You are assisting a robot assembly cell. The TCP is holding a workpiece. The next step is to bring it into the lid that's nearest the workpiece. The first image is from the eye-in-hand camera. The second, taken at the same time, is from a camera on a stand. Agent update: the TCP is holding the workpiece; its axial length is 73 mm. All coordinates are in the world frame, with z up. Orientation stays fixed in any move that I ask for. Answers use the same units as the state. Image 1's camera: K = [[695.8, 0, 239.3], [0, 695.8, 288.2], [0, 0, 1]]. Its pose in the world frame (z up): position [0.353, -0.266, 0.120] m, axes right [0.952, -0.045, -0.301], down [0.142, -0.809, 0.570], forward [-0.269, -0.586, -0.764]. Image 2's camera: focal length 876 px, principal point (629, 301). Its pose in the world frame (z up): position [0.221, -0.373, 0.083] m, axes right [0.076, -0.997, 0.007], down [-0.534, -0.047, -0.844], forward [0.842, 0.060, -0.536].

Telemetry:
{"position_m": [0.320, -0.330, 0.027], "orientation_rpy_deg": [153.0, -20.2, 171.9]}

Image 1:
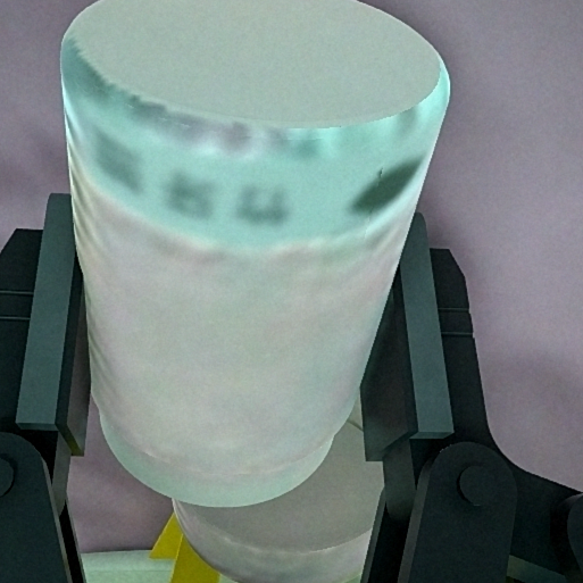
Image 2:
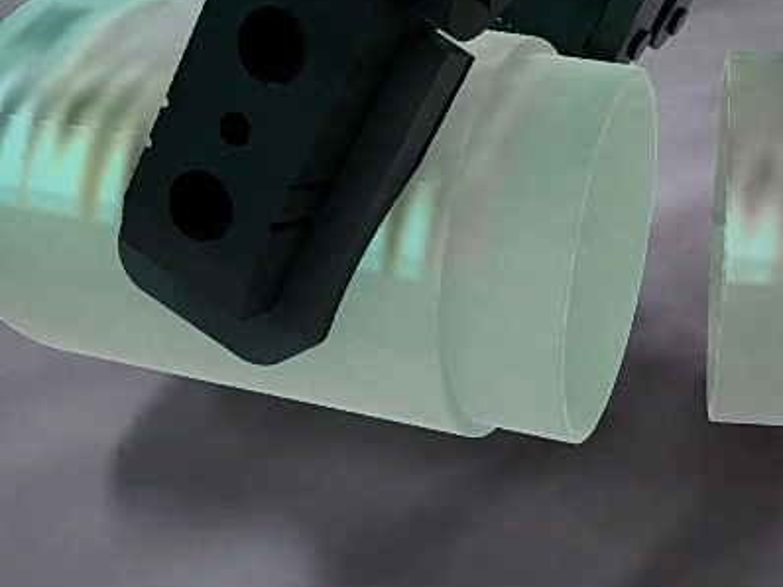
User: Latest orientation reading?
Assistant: [153.0, -20.2, 171.9]
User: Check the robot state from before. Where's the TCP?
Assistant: [0.320, -0.330, 0.027]
